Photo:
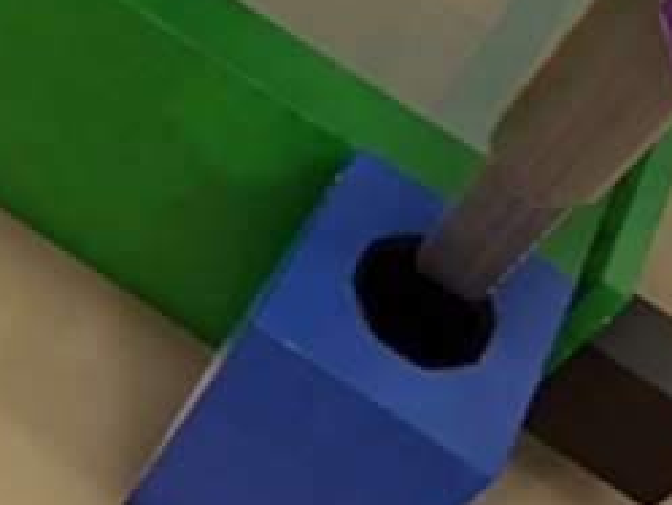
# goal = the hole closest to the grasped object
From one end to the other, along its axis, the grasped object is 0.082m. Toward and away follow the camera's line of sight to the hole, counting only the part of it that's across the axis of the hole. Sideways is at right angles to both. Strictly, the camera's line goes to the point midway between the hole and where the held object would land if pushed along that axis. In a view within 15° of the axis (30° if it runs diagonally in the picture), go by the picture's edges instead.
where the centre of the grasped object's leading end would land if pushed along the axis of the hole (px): x=443, y=273
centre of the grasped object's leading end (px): x=451, y=264
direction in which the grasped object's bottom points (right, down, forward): [-0.25, 0.53, 0.81]
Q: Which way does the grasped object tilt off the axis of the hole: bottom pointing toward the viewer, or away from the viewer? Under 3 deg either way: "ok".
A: away
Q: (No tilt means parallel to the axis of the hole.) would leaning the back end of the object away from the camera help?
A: yes
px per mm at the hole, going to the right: 9.9
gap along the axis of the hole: 1.8 mm
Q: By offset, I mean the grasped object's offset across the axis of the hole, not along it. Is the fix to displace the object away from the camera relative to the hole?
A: No
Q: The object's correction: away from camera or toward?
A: Toward the camera.
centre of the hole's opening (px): x=424, y=299
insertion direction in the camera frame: [-0.29, 0.57, 0.77]
